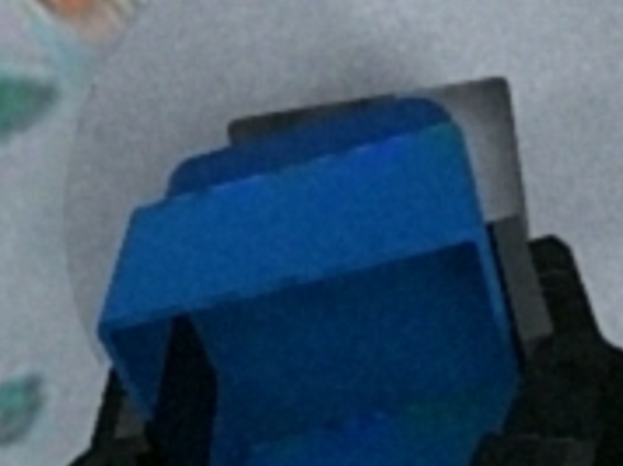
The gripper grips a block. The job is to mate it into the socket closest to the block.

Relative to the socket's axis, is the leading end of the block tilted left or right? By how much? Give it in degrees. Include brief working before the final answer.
Leading end at (340,250)
50 mm back along its center line: (343,412)
If it were straight, that would be at (309,308)
The difference has a component of 31.1 px right
At about 6.11 px/mm, that's 31.1 / 6.11 = 5.1 mm
Its tail end leans asin(5.1 / 50) = 6° that way, so its leading end points left
Final answer: 6° left
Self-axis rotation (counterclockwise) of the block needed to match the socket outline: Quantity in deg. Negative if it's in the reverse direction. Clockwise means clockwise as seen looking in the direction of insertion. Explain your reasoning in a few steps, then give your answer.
Across its leading end, its midline runs from (207,284) to (478,213)
Matched to the socket, that would run from (202,272) to (481,226)
So it's rolled about 6° counterclockwise
Final answer: -6
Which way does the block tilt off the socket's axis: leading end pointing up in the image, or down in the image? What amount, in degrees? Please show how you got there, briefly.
Leading end at (340,250)
50 mm back along its center line: (343,412)
If it were straight, that would be at (309,308)
The difference has a component of 109.8 px down in the image
At about 5.93 px/mm, that's 109.8 / 5.93 = 18.5 mm
Its tail end leans asin(18.5 / 50) = 22° that way, so its leading end points up in the image
Final answer: 22° up
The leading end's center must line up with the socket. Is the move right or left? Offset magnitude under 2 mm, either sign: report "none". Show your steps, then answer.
Leading end at (340,250), socket at (386,238)
Gap along the axis ≈ 14.6 mm
Pushed straight in, it lands at (347,237)
Its miss has a component of 39.9 px left
Scale that way ≈ 4.56 px/mm
Offset = 39.9 / 4.56 = 8.8 mm
Final answer: right
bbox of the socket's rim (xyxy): [225, 73, 547, 390]
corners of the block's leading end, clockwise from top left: (154,166), (444,85), (509,325), (253,388)
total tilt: 23°
